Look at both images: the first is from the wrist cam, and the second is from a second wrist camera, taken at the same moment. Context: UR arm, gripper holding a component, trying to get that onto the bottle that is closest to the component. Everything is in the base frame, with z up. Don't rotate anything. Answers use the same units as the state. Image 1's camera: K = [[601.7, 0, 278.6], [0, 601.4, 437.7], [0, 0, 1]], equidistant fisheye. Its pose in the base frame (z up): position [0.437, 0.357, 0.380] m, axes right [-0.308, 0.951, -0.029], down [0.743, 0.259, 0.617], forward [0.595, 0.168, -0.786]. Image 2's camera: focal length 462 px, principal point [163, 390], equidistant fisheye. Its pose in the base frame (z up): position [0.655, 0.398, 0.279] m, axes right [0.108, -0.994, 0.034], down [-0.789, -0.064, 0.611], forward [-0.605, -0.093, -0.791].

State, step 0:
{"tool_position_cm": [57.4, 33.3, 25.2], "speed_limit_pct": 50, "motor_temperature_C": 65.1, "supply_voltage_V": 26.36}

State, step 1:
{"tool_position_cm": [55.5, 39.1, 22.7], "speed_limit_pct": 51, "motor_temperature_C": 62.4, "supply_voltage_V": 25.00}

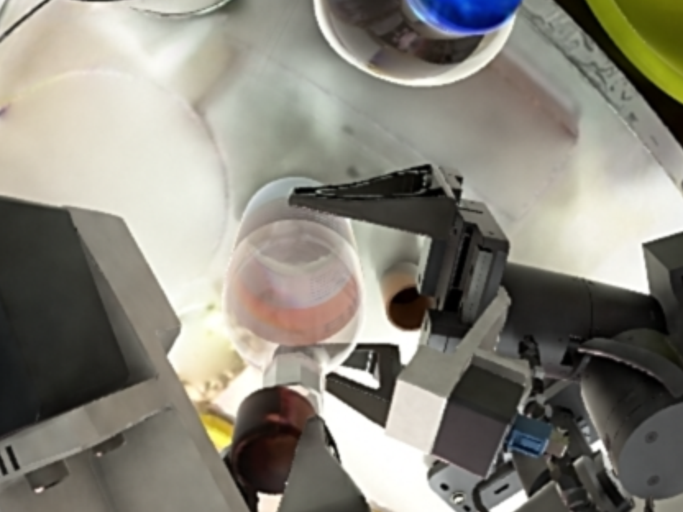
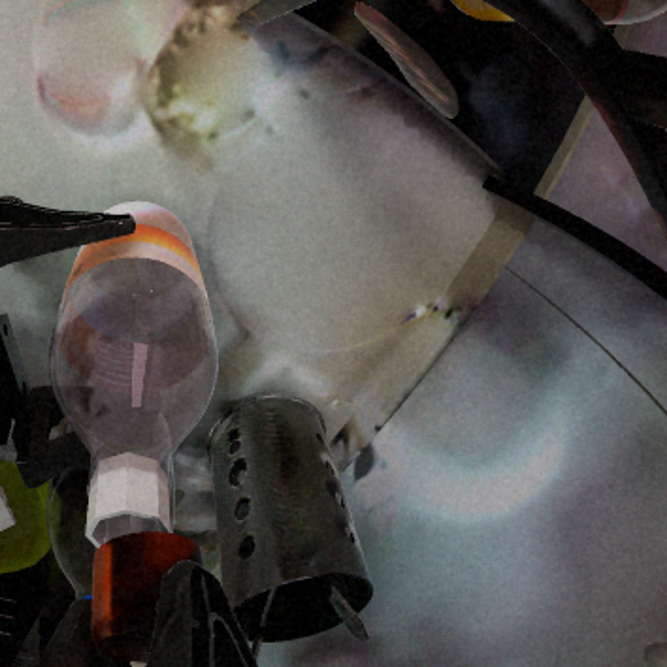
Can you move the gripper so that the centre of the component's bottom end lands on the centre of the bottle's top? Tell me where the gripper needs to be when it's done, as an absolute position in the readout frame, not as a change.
[55.4, 39.6, 21.9]

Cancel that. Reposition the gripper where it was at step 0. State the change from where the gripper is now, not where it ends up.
[1.9, -5.8, 2.5]
